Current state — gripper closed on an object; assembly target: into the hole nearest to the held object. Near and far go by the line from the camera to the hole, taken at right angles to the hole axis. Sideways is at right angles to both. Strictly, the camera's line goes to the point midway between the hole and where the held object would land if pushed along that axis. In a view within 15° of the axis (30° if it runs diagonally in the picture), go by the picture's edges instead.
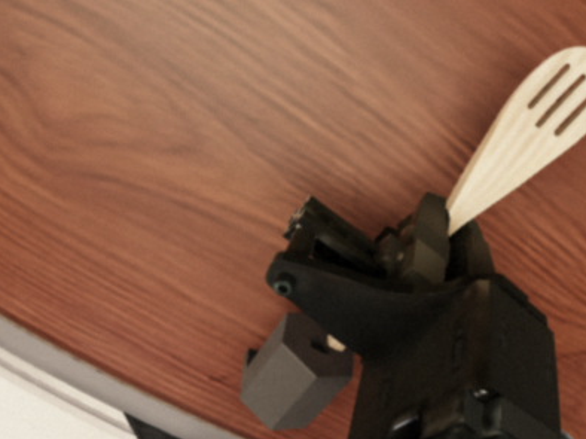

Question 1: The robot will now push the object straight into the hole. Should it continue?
Not yet. Swing the object's back end 2° to the left and 6° nearer to the camera, pivoting on its leading end. Roll it 5° clockwise, as seen from its back end. Shift the object 4 mm to the left and 4 mm nearer to the camera. Then guide it straight in.

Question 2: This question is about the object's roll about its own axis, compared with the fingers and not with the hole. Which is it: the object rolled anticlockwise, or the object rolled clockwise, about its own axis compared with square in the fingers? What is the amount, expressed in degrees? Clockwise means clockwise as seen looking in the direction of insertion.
Hard to tell from this view: somewhere between 24° clockwise and 12° anticlockwise. A closer look or another angle would help.

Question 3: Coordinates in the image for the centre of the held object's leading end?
(333, 344)

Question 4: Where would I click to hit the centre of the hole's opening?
(320, 344)

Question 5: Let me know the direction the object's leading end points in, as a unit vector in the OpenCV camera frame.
[-0.63, 0.67, 0.40]

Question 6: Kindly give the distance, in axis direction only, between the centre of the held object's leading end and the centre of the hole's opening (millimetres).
1 mm

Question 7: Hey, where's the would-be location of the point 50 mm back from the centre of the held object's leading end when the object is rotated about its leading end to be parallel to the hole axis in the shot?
(410, 255)

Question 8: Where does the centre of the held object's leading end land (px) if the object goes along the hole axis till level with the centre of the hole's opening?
(332, 346)

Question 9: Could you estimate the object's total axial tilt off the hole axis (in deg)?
7°
